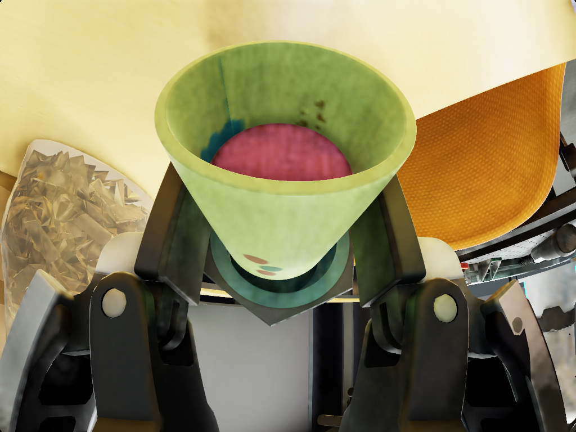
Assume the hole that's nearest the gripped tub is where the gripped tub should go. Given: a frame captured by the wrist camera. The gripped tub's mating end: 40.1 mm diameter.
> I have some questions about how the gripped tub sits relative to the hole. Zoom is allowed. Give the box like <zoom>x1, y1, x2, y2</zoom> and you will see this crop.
<zoom>50, 60, 380, 390</zoom>
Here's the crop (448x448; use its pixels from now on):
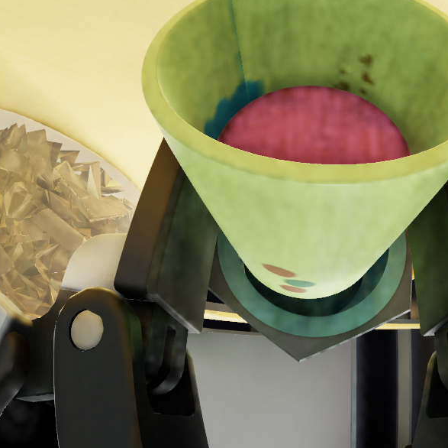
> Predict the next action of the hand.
Swing the gripped tub's rear end 6.6° to the right and 5.2° toward the viewer, pivoting on its leading end. Shift the gripped tub 2.4 mm to the right. Then push it straight in.
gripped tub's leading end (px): (307, 230)
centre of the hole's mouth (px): (315, 238)
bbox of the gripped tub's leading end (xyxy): [237, 172, 377, 300]
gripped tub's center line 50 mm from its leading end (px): (320, 67)
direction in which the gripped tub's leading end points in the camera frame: [-0.07, 0.48, 0.87]
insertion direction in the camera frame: [-0.15, 0.37, 0.92]
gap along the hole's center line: 2.7 mm
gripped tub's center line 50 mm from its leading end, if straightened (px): (352, 102)
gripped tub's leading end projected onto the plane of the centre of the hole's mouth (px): (306, 233)
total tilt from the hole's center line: 8.3°
